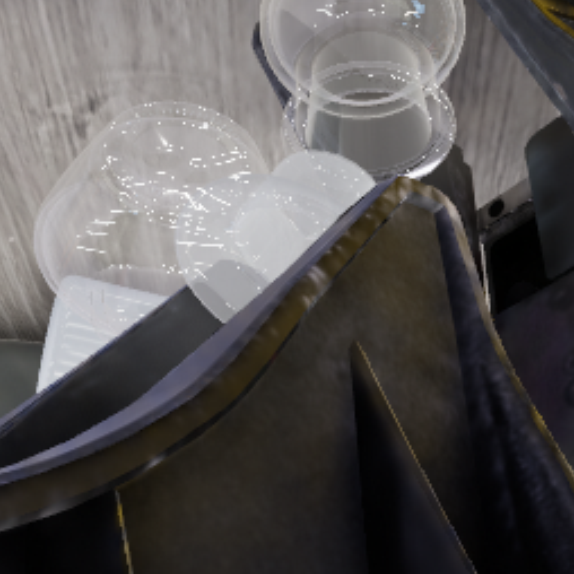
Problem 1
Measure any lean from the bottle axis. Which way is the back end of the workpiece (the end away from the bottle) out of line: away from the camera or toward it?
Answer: Toward it

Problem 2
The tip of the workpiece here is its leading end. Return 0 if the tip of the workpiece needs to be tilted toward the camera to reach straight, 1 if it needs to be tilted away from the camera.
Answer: 0

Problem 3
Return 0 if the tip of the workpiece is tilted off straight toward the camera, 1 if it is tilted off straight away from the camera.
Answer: 1

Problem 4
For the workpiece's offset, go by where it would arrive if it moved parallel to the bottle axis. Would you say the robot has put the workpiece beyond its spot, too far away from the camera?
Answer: Yes

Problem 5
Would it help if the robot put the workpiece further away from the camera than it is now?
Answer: No

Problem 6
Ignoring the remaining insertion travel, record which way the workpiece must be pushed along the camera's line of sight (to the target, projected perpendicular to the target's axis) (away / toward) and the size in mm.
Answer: Toward, 1.4 mm

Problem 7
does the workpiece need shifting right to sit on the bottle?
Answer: yes

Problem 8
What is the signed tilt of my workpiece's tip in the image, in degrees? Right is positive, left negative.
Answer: 20°
